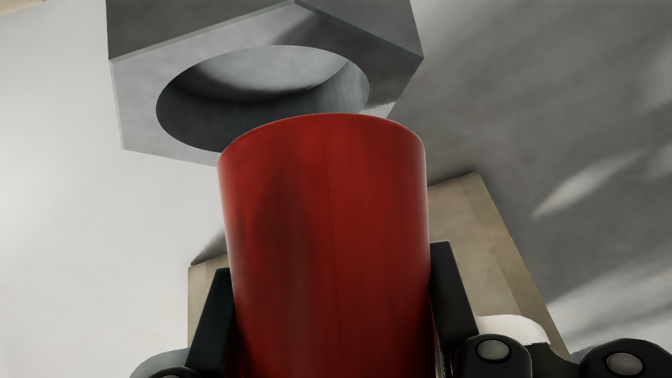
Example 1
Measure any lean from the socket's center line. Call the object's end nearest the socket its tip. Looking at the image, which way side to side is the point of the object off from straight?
Right
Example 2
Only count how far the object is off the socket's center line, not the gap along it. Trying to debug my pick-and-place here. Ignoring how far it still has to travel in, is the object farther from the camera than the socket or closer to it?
Closer
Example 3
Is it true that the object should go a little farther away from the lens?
Yes
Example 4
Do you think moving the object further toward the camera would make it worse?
Yes
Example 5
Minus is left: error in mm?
11.3 mm
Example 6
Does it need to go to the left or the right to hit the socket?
left
